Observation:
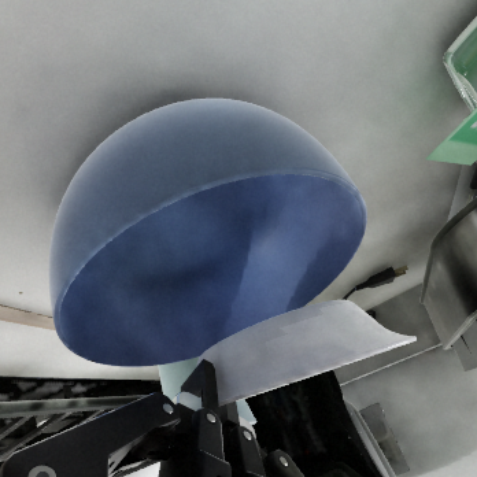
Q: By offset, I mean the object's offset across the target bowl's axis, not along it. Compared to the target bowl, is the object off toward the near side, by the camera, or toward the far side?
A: Toward the far side, 22.7 mm.
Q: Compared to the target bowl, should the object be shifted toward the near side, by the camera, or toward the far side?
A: Toward the near side, 22.7 mm.
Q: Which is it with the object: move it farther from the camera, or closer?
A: Move it closer to the camera, 22.7 mm.
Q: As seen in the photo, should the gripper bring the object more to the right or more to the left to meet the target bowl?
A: It should bring it more to the left.
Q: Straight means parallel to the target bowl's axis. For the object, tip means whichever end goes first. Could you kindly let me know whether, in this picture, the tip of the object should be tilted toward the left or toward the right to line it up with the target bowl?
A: The tip should be tilted toward the left.
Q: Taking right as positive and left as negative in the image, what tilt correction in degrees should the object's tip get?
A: -3°
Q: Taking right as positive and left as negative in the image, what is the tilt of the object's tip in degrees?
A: 3°
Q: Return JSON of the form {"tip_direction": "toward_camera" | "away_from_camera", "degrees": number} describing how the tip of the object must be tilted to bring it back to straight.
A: {"tip_direction": "away_from_camera", "degrees": 7}
